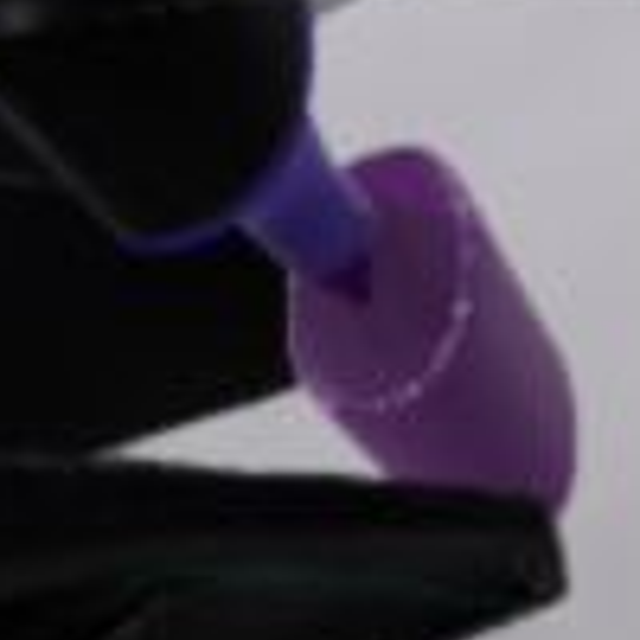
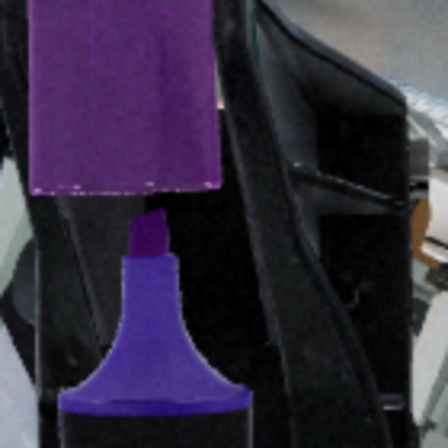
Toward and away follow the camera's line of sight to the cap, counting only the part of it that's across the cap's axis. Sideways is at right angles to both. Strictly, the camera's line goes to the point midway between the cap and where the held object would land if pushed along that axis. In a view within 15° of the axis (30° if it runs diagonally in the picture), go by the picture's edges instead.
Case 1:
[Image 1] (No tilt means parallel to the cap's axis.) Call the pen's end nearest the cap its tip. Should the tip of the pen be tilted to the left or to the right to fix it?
The tip should be tilted to the left.

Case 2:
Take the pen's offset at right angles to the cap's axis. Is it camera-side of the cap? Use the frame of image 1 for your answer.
Yes.

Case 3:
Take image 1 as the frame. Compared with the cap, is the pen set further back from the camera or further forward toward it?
Further forward

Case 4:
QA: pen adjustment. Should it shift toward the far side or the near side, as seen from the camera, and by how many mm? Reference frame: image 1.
Far side, 2.8 mm
